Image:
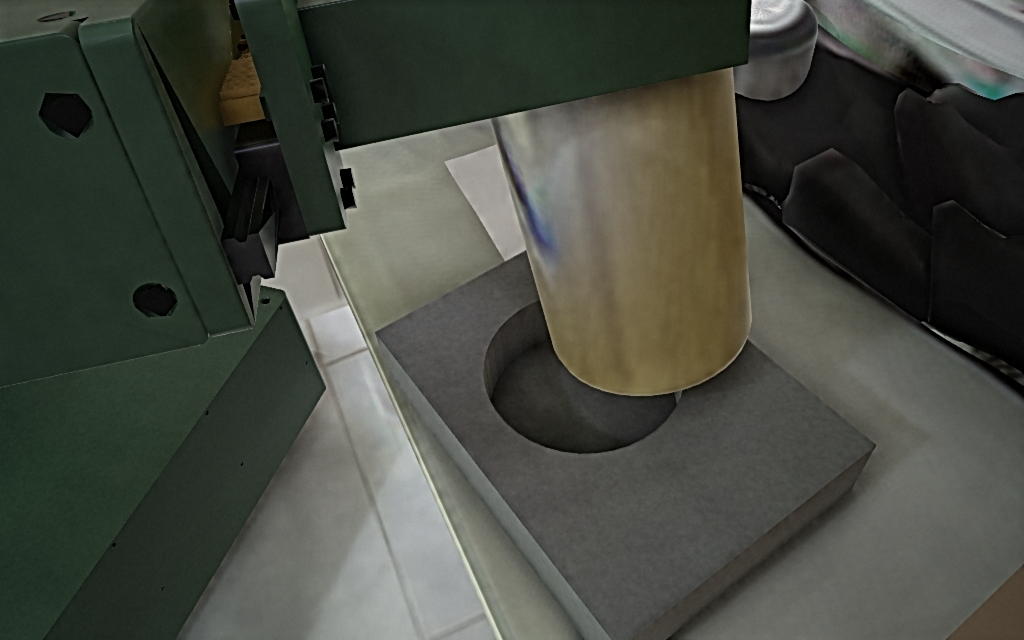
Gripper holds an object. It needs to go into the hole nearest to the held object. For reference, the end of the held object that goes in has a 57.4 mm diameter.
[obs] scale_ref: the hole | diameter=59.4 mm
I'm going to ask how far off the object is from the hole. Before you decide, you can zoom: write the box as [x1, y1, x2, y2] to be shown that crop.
[404, 20, 1024, 640]
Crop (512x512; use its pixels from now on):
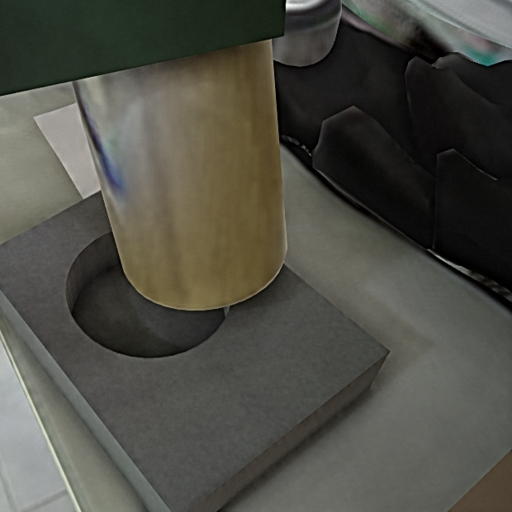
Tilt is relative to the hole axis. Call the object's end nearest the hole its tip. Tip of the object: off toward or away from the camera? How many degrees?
Toward, 10°
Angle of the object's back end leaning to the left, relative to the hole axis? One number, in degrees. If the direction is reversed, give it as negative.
+11
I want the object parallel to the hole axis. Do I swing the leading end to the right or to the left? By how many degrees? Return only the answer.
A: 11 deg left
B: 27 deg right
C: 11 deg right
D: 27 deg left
A
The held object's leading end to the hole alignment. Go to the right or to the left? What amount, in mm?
19 mm left
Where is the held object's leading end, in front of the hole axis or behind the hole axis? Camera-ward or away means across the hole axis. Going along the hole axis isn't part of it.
Behind
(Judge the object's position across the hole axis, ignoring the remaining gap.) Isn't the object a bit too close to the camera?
No
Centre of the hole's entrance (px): [147, 285]
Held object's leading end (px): [203, 256]
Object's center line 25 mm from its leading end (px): [194, 199]
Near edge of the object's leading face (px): [200, 313]
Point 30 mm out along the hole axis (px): [147, 229]
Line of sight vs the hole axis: 37 deg
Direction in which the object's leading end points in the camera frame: [0.23, 0.77, 0.60]
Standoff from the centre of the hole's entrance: 8 mm
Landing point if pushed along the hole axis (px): [201, 271]
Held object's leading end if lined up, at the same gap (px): [147, 271]
